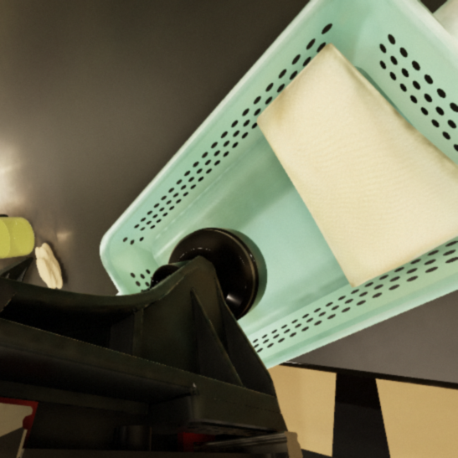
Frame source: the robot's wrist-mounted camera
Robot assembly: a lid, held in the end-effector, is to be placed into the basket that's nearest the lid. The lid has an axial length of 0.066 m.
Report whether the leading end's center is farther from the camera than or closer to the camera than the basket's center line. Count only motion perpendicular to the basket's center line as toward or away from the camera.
farther
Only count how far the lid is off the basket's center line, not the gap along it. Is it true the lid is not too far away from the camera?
No
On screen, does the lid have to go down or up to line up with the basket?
Up
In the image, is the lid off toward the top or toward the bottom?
Bottom
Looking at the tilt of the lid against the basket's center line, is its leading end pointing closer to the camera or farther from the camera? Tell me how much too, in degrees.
1° closer
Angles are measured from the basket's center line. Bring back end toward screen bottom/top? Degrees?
Toward screen bottom, 4°
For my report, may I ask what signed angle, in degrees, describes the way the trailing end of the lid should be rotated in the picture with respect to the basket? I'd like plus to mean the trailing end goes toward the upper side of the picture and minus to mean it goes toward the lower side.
-4°
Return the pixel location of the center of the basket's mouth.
[247, 238]
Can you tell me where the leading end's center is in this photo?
[222, 273]
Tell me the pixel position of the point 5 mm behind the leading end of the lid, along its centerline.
[219, 274]
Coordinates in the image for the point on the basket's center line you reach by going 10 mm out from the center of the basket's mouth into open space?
[243, 239]
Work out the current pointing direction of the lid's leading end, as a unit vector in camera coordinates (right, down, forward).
[0.52, -0.10, 0.85]
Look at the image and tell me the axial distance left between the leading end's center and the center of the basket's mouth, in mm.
11.8
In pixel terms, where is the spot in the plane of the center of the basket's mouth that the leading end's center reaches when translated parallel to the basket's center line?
[228, 271]
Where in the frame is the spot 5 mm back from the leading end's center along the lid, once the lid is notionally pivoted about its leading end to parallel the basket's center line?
[219, 275]
